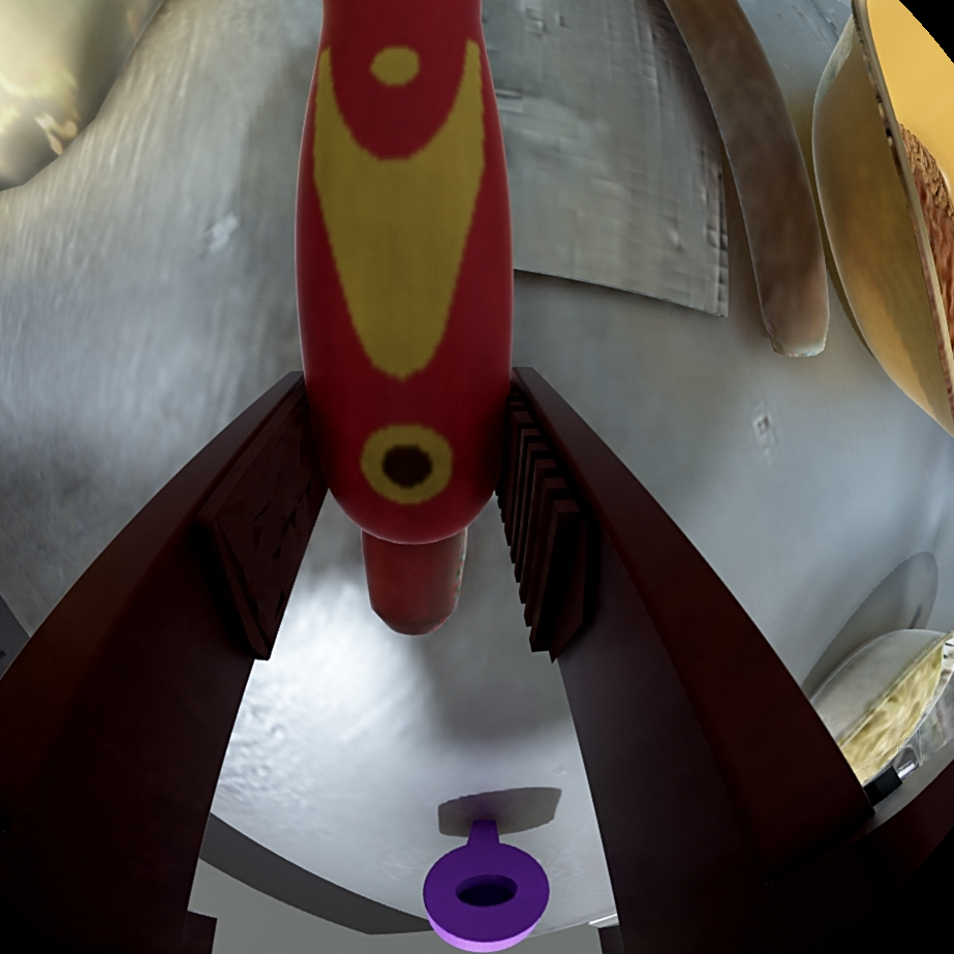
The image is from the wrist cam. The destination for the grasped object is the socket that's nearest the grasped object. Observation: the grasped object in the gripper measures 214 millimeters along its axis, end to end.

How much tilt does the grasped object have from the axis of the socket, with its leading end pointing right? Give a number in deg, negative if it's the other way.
-1

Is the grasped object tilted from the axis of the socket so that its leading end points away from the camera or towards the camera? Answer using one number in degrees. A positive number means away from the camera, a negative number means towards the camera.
10

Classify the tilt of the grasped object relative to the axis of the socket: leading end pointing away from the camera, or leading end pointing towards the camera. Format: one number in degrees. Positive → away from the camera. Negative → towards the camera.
10

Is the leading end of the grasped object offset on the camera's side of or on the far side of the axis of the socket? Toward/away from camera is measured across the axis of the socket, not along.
camera's side

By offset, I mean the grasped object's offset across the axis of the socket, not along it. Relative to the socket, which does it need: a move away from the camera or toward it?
away

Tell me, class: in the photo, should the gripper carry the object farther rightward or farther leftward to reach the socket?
It should carry it farther rightward.

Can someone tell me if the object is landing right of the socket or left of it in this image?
It's landing left of it.
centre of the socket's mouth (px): (486, 890)
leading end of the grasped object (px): (415, 537)
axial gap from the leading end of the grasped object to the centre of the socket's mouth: 220.3 mm
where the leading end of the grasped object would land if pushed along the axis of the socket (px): (446, 906)
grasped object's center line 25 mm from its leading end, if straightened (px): (408, 399)
